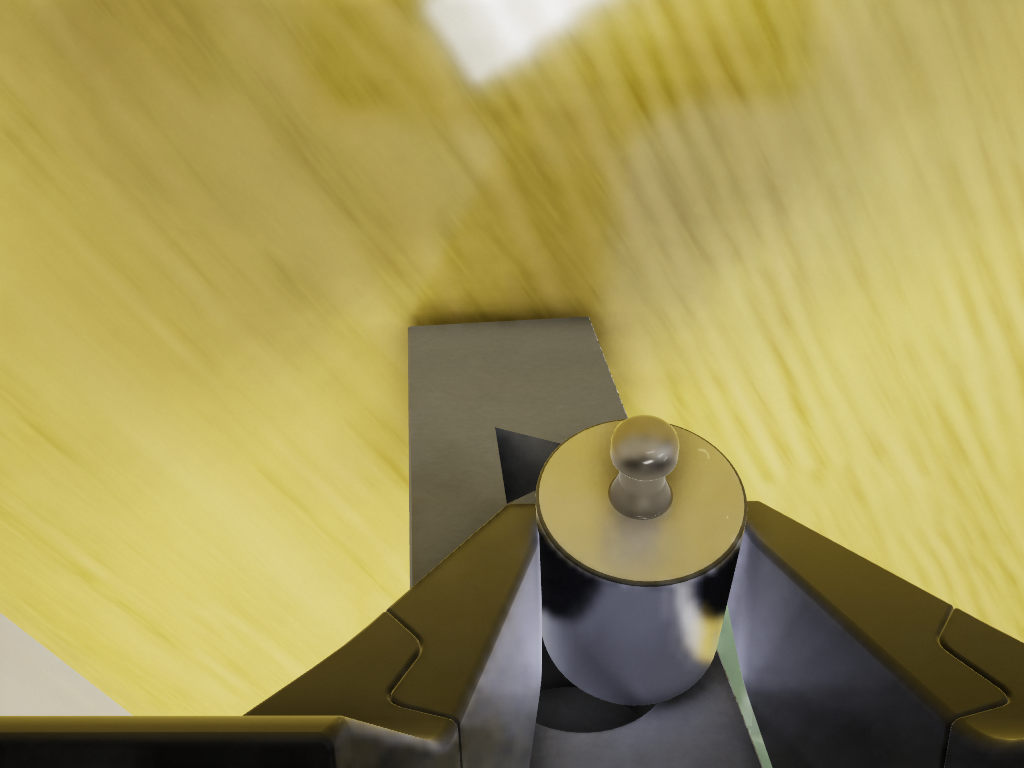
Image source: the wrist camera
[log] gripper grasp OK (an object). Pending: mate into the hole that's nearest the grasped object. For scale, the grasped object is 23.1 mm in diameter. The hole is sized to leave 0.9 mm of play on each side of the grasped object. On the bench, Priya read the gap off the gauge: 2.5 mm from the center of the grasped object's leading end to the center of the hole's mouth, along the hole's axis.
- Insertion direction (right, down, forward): [0.01, 0.85, 0.53]
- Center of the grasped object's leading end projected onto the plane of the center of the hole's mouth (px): (627, 635)
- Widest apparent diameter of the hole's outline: 192 px
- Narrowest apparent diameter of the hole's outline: 150 px
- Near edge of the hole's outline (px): (569, 732)
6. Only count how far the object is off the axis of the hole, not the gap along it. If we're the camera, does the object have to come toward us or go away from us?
toward us
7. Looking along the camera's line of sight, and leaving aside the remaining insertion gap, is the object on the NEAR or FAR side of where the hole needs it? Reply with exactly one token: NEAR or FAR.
FAR
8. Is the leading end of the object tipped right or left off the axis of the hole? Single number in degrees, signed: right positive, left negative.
0.4
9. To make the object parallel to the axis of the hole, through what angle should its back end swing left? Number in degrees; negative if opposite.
-0.4
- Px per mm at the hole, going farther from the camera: 6.0
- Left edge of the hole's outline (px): (483, 640)
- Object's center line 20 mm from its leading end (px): (636, 531)
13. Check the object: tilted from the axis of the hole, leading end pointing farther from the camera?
Yes
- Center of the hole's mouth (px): (577, 650)
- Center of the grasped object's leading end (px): (628, 621)
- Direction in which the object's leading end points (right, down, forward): [0.04, 0.71, 0.70]
